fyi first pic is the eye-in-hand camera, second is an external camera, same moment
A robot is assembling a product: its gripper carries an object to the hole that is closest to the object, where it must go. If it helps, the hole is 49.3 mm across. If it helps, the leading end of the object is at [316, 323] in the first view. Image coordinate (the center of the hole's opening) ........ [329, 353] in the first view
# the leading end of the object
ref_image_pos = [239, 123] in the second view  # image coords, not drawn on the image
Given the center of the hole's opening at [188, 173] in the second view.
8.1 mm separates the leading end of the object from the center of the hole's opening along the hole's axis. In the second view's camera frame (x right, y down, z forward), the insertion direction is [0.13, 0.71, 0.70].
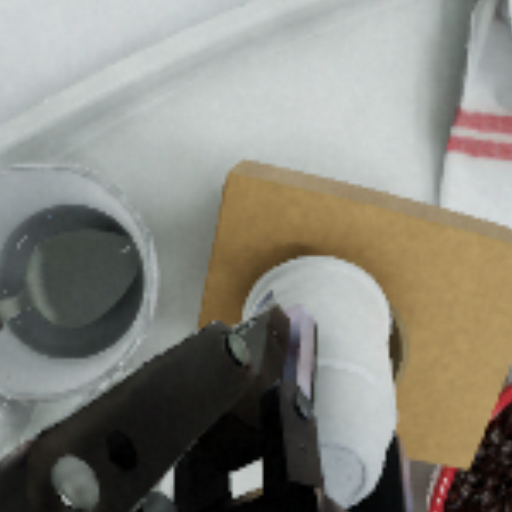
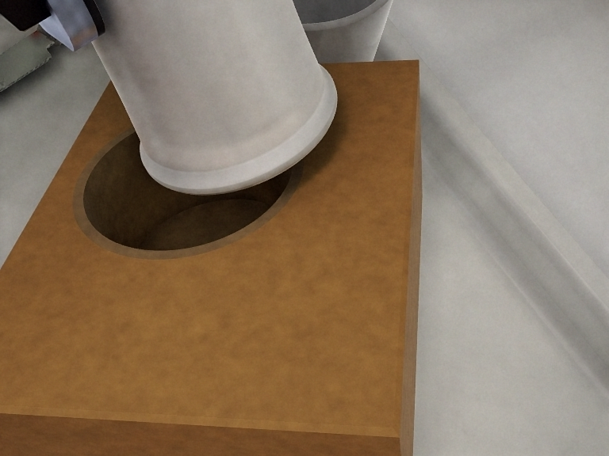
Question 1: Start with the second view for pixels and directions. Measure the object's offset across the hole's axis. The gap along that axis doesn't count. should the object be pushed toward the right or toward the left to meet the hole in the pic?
toward the left

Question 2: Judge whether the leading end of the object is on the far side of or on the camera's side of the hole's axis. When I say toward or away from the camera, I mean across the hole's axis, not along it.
Far side
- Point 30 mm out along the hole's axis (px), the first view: [332, 392]
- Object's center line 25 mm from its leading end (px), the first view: [318, 364]
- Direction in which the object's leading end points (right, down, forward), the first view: [0.01, -0.51, 0.86]
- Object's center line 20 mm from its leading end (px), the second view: [206, 50]
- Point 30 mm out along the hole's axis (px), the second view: [151, 61]
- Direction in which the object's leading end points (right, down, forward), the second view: [0.28, 0.67, 0.69]
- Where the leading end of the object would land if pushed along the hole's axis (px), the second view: [246, 151]
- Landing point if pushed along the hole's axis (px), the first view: [316, 314]
